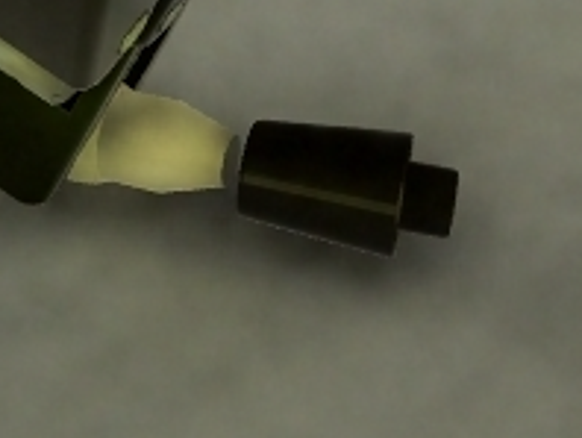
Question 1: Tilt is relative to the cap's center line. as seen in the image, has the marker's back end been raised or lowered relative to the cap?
it's been raised.
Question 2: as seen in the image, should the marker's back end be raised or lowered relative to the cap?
it should be lowered.
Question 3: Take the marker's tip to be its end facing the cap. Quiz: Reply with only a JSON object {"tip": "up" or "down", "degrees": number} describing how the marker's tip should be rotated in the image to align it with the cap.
{"tip": "up", "degrees": 2.8}
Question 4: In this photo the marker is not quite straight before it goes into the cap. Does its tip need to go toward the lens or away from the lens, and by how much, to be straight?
Away from the lens, 4.3°
